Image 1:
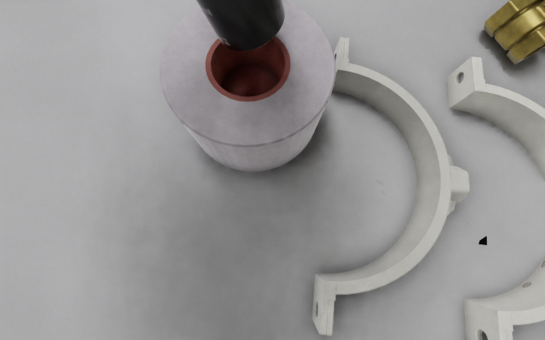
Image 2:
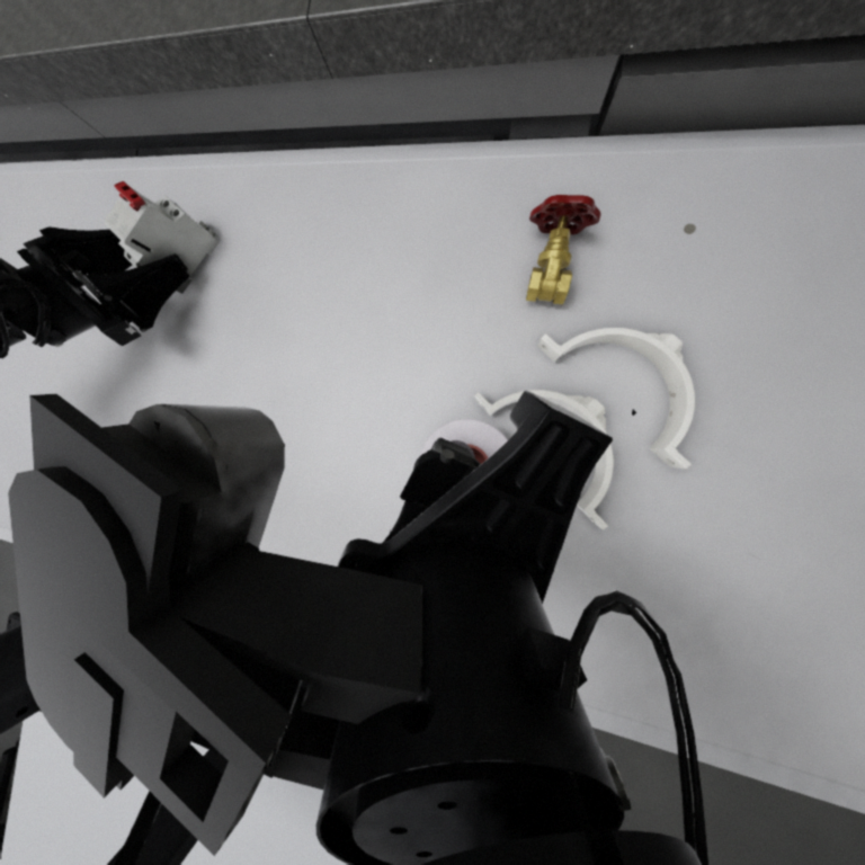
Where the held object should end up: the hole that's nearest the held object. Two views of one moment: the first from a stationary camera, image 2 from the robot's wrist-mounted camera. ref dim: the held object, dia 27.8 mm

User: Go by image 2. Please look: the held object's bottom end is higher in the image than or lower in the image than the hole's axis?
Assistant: higher

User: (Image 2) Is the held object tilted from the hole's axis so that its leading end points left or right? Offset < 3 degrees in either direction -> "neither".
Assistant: right

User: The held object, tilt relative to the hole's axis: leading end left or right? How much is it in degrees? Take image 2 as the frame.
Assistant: right, 13.9 degrees

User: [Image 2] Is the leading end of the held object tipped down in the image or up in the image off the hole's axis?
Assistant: up

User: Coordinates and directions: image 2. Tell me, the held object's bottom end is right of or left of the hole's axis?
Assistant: left

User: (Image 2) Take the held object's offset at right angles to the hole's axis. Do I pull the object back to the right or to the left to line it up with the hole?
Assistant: right
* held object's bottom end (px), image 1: (251, 24)
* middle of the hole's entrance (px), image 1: (248, 63)
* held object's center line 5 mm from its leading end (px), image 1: (246, 13)
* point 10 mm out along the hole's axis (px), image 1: (245, 46)
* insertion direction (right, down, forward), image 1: [-0.01, 0.23, 0.97]
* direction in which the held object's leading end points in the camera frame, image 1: [0.27, 0.30, 0.92]
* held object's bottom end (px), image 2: (457, 458)
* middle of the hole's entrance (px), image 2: (466, 467)
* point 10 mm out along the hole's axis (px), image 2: (465, 468)
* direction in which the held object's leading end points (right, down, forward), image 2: [0.41, -0.14, 0.90]
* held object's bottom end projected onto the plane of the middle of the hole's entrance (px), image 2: (458, 457)
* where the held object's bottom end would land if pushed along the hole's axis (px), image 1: (253, 44)

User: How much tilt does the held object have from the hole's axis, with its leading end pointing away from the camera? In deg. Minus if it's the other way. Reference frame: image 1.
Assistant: -6.5
